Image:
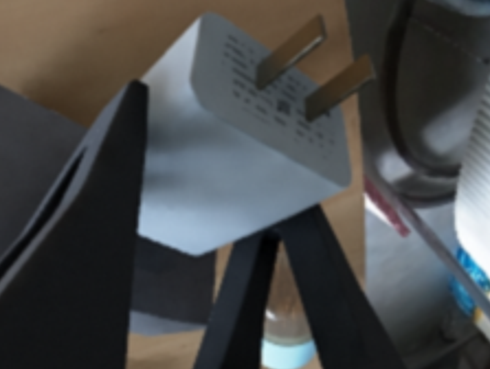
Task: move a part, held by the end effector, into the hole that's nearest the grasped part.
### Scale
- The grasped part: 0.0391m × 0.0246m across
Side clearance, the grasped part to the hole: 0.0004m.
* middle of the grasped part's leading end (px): (148, 193)
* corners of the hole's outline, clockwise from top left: (69, 157), (182, 204), (174, 279), (46, 236)
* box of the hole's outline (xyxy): [46, 157, 182, 279]
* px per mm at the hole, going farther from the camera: 2.9
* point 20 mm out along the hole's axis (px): (157, 198)
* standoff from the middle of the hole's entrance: 18 mm
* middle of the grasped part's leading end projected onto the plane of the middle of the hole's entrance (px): (118, 213)
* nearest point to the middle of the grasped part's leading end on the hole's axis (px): (152, 201)

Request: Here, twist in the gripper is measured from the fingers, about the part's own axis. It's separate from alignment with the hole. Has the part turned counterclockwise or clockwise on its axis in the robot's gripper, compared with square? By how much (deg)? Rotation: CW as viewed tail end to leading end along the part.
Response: clockwise, 1 degree

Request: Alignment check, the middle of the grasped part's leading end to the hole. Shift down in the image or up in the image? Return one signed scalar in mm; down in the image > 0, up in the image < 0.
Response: 2

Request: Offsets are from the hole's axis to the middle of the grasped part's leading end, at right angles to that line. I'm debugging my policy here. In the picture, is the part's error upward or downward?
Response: Upward

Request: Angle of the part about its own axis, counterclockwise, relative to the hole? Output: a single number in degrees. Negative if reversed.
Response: -3

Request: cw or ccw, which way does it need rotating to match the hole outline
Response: ccw
